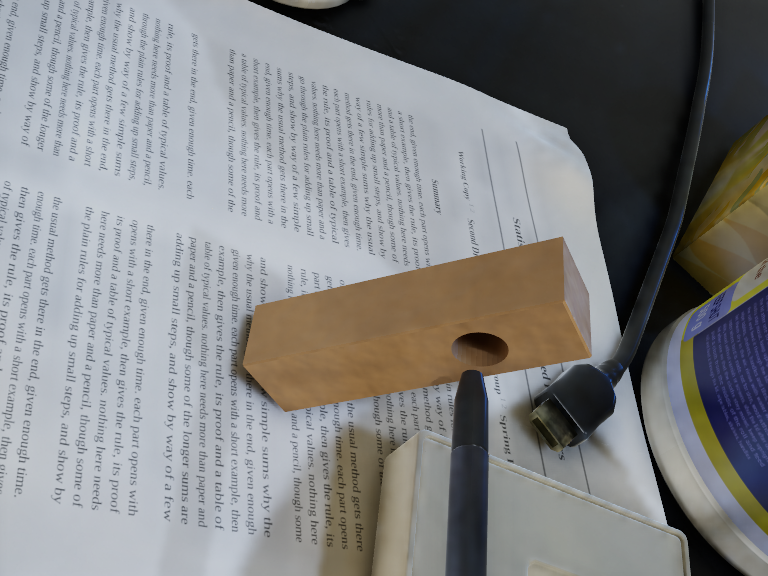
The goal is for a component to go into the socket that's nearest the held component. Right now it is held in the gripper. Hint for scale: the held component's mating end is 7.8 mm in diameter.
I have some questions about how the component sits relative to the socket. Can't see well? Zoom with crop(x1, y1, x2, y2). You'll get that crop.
crop(410, 330, 590, 510)
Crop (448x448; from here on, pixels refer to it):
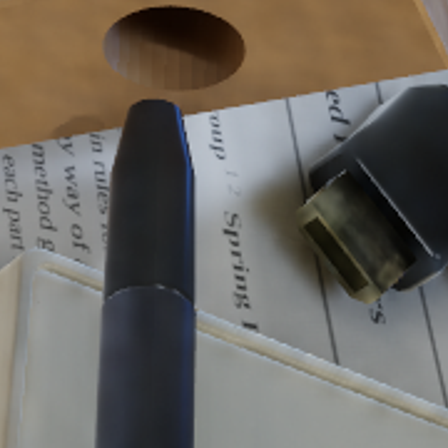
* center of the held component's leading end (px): (155, 105)
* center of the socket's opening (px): (173, 49)
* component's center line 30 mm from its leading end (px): (145, 395)
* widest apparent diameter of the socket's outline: 143 px
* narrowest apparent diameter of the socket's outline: 85 px
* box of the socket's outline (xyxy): [102, 6, 245, 90]
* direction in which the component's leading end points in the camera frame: [0.08, -0.77, 0.63]
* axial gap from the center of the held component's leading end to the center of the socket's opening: 0.55 cm
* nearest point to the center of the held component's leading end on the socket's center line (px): (171, 97)

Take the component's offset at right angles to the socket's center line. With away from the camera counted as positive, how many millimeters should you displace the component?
-1.4 mm

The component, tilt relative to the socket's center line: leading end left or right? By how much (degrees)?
left, 1 degree

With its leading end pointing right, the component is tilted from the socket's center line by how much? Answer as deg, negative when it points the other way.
-1
